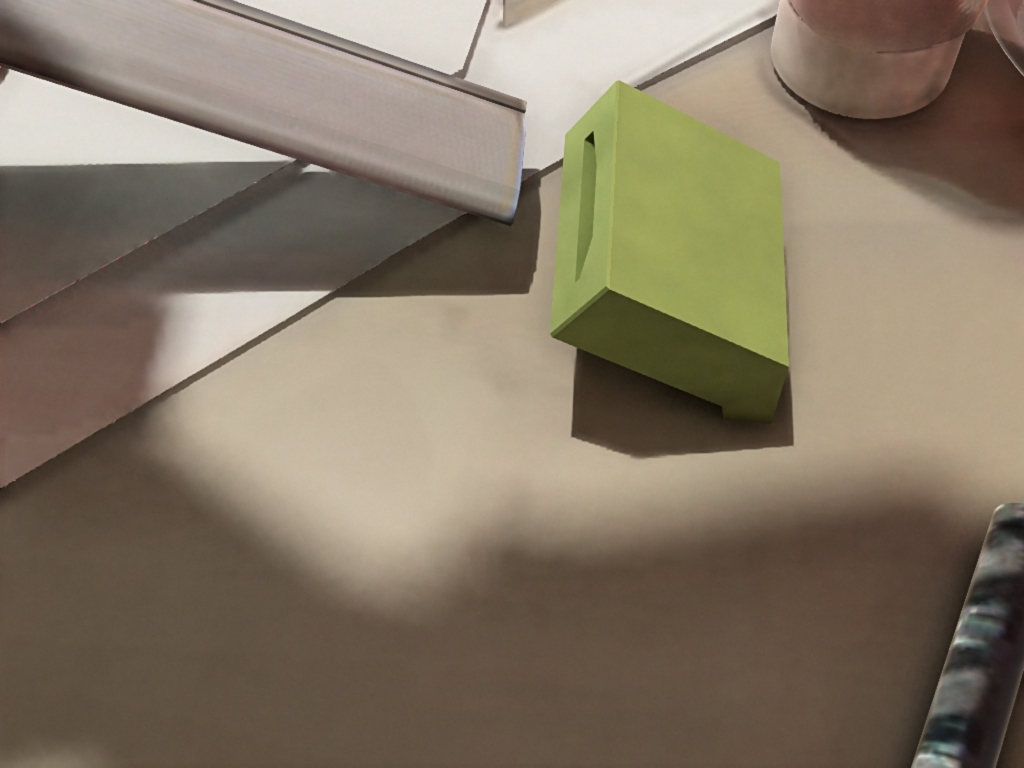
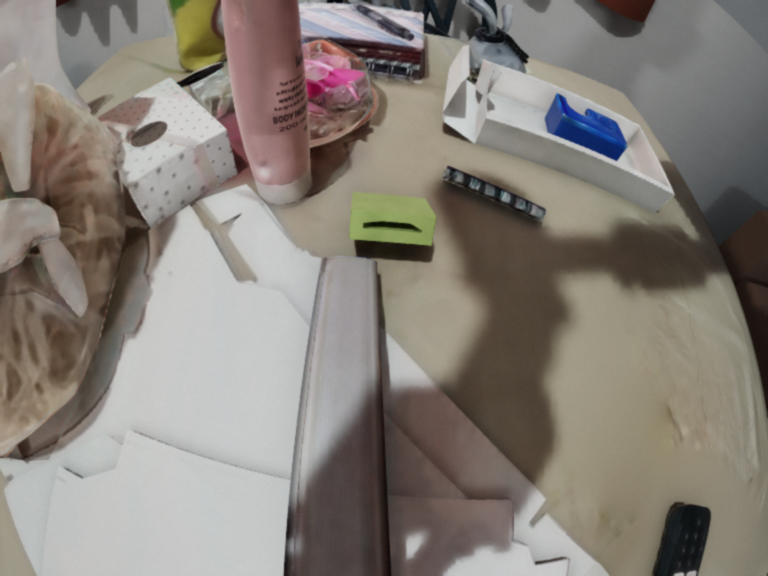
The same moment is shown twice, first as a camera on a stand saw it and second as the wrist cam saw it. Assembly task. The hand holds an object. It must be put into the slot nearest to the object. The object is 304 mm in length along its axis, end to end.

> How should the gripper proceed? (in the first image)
Swing the object's tail end 6° up in the image and 7° toward the camera, pivoting on its leading end. Move the object 1.7 mm down in the image and 30.0 mm toward the camera. Then guide it straight in.
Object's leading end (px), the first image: (520, 160)
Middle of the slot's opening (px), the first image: (587, 201)
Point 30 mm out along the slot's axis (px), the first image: (436, 131)
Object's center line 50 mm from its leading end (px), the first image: (270, 77)
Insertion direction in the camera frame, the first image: [0.86, 0.33, 0.40]
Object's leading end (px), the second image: (349, 258)
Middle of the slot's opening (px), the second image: (393, 226)
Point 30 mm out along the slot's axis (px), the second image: (398, 248)
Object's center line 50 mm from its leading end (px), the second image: (345, 323)
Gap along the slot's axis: 3.6 mm
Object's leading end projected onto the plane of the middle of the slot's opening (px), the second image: (349, 256)
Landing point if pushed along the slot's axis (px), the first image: (536, 167)
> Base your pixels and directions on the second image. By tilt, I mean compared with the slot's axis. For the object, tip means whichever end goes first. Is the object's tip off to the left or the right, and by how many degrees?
The right, 2°
